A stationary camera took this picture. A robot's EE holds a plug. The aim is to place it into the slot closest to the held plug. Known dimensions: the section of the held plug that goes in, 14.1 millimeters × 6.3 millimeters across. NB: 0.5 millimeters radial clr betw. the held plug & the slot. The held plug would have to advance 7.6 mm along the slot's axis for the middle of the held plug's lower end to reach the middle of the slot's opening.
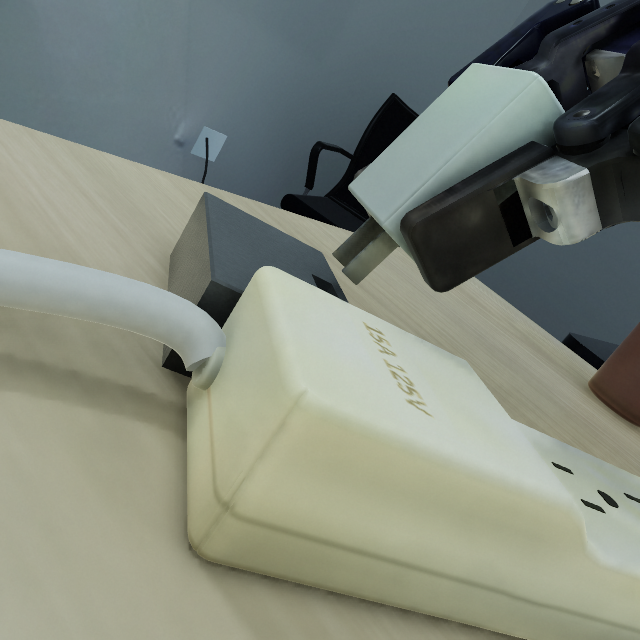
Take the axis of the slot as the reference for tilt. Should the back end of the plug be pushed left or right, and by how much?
Left, 13°
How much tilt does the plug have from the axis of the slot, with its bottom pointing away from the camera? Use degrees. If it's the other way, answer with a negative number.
-7
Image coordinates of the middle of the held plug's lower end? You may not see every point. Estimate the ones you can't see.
(343, 269)
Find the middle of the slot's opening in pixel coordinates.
(326, 289)
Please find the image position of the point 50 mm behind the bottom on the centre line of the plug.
(481, 139)
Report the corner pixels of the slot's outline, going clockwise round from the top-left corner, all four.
(311, 273), (331, 283), (343, 306), (321, 295)
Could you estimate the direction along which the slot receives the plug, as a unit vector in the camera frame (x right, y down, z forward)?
[-0.52, 0.79, 0.31]
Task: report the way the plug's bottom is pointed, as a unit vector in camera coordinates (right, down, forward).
[-0.72, 0.67, 0.19]
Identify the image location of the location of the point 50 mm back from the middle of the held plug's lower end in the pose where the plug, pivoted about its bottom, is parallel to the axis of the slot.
(449, 106)
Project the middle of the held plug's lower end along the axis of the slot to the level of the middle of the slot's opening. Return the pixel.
(329, 291)
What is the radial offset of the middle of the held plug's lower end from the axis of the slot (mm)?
0.9 mm
